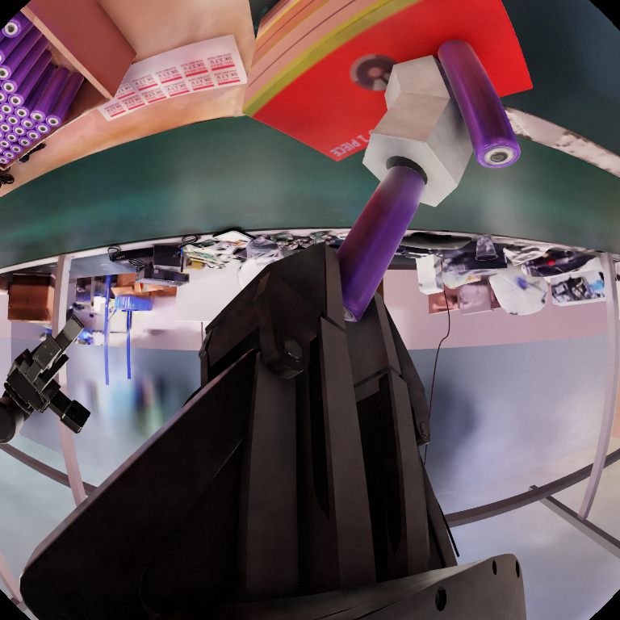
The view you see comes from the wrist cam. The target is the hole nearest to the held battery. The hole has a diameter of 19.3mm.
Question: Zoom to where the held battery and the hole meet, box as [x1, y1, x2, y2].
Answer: [290, 120, 470, 300]
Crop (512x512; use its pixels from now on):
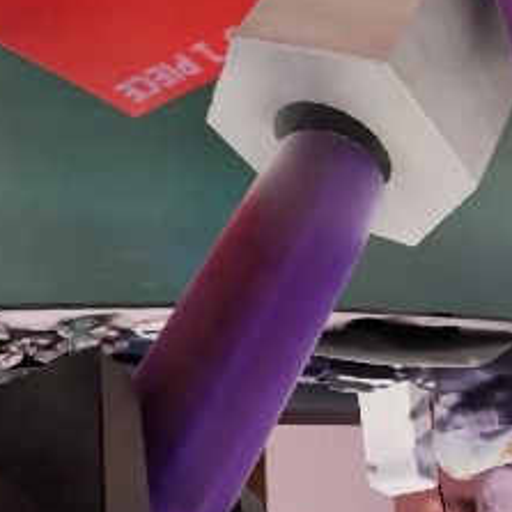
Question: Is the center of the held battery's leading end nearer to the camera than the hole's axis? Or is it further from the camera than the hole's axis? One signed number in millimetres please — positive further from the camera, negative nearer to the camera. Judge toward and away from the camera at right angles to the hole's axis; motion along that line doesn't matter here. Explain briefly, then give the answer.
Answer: Leading end at (330, 174), hole at (331, 148)
Gap along the axis ≈ 3.1 mm
Pushed straight in, it lands at (338, 160)
Its miss has a component of 6.5 px further from the camera
Scale that way ≈ 3.67 px/mm
Offset = 6.5 / 3.67 = 1.8 mm
Answer: 1.8
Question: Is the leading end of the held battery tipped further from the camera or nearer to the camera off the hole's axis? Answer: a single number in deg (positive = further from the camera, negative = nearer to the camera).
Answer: 12
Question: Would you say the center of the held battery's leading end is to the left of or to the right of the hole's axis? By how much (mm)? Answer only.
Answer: right, 1.7 mm
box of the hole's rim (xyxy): [273, 101, 391, 192]
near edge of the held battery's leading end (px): (352, 136)
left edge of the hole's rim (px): (274, 116)
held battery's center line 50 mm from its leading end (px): (185, 434)
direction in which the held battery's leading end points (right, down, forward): [0.50, -0.83, 0.24]
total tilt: 12°
